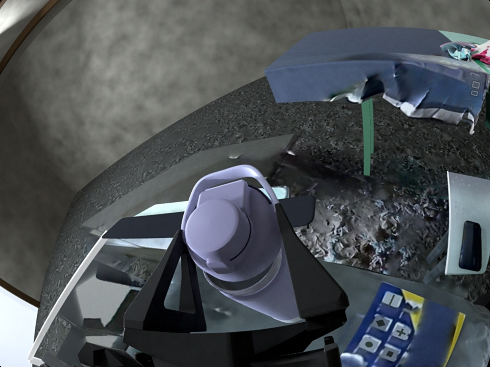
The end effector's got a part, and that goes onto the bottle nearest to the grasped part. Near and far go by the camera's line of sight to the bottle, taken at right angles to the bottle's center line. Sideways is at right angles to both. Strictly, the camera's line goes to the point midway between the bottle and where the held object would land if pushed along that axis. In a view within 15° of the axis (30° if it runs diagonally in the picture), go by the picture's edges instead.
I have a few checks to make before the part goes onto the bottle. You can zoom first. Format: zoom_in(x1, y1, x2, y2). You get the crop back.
zoom_in(170, 150, 340, 320)
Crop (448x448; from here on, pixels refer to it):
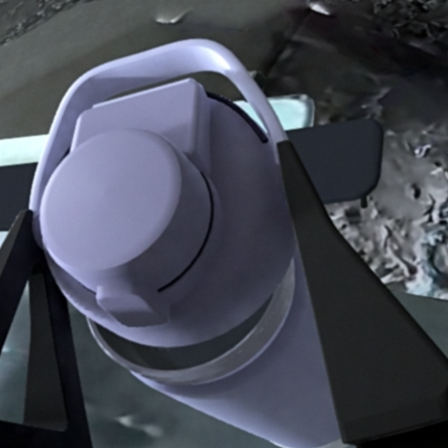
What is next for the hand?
Tilt the part's back end 5° farther from the camera, pivoting on its leading end. Move the part 8.7 mm left and 5.7 mm closer to the camera. Then slide it straight on.
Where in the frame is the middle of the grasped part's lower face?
[180, 229]
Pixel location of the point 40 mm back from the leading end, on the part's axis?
[116, 161]
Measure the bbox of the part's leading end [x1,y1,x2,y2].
[76, 128, 299, 347]
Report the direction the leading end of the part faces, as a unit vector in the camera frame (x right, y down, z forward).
[0.35, 0.59, 0.73]
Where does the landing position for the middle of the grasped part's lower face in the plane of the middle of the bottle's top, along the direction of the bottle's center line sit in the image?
[188, 238]
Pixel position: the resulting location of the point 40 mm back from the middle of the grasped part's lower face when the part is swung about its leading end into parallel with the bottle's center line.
[112, 149]
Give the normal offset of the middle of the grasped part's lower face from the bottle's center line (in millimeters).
10.4 mm
